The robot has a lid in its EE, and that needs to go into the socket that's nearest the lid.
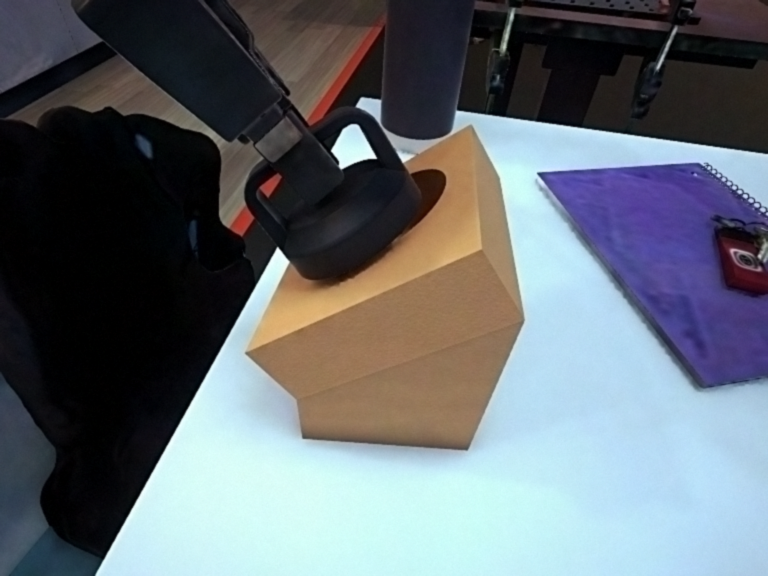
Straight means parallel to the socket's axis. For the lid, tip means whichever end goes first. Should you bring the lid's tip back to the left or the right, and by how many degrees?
The right, 2°
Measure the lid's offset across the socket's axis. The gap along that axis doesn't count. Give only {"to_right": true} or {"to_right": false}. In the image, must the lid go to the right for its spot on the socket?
{"to_right": true}
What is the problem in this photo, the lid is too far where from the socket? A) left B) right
A
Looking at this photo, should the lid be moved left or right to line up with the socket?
It should be moved right.
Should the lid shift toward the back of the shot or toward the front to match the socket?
Toward the back
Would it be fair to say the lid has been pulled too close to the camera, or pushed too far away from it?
pulled
